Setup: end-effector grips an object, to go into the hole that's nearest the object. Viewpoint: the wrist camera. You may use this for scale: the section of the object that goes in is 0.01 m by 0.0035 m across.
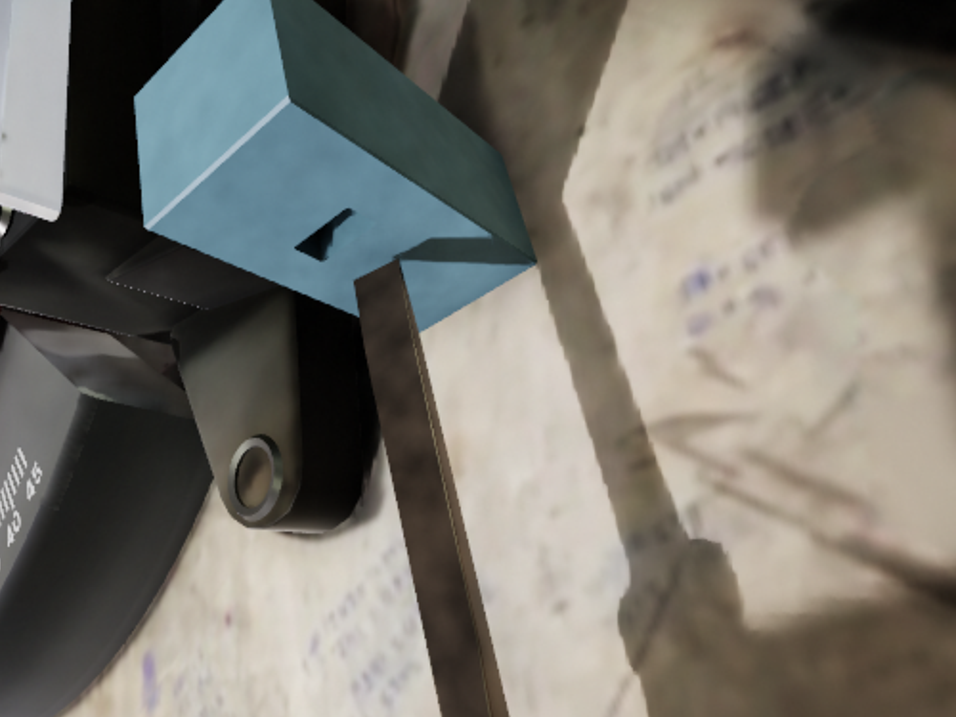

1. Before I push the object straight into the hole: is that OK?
No. Turn the object 12 degrees counterclockwise, as seen from its tail end. Shift the object 6.2 mm left and 5.9 mm towards the camera. Then guide it straight in.
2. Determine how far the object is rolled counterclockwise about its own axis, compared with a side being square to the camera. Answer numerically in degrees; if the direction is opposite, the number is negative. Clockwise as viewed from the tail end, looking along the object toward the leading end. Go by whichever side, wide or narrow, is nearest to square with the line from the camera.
23
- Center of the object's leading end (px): x=376, y=270
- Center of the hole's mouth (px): x=334, y=236
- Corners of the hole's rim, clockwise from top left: x=292, y=248, x=347, y=206, x=377, y=223, x=322, y=262
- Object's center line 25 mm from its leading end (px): x=402, y=387
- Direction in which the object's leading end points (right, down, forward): [-0.20, -0.89, 0.40]
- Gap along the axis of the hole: 5.3 mm
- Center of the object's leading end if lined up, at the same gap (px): x=339, y=259
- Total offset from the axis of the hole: 8.6 mm
